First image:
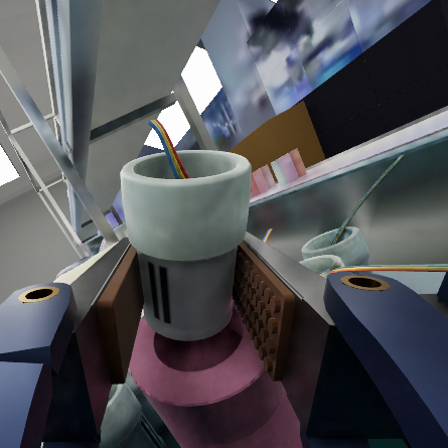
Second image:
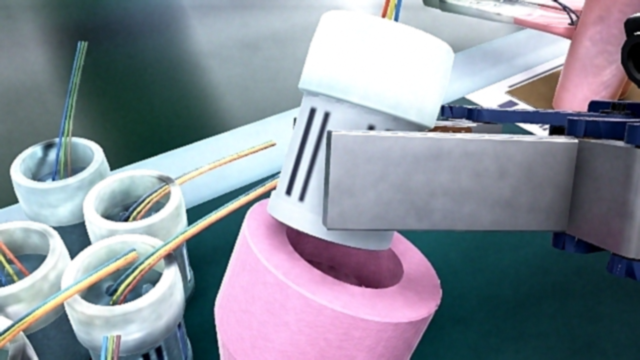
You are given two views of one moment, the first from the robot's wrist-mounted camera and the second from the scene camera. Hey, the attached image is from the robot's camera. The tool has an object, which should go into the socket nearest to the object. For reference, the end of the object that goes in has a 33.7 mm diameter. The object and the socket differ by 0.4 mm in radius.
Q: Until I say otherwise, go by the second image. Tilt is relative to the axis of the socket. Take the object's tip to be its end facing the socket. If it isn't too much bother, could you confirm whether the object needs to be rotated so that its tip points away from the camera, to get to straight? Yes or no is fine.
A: Yes
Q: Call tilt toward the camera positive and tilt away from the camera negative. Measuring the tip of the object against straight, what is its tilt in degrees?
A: +14°
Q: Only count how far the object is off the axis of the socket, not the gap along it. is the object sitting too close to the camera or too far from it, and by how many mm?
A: too close to the camera, 4.2 mm
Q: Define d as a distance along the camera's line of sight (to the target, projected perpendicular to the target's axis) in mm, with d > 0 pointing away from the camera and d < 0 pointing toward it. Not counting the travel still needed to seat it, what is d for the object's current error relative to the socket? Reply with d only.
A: -4.2
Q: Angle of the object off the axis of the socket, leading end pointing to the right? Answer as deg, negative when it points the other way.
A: 6
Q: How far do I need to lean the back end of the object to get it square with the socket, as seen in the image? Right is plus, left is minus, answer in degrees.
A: 6°
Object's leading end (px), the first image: x=187, y=308
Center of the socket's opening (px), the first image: x=196, y=331
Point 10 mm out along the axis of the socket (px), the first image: x=189, y=313
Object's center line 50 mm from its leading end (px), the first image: x=184, y=172
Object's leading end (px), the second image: x=327, y=228
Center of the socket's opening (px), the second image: x=345, y=248
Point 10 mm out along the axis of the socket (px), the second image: x=359, y=217
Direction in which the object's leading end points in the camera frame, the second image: [-0.29, 0.95, 0.11]
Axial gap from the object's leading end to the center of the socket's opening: 5.5 mm
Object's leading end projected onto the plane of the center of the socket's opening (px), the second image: x=320, y=245
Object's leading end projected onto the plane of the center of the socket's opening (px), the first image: x=191, y=318
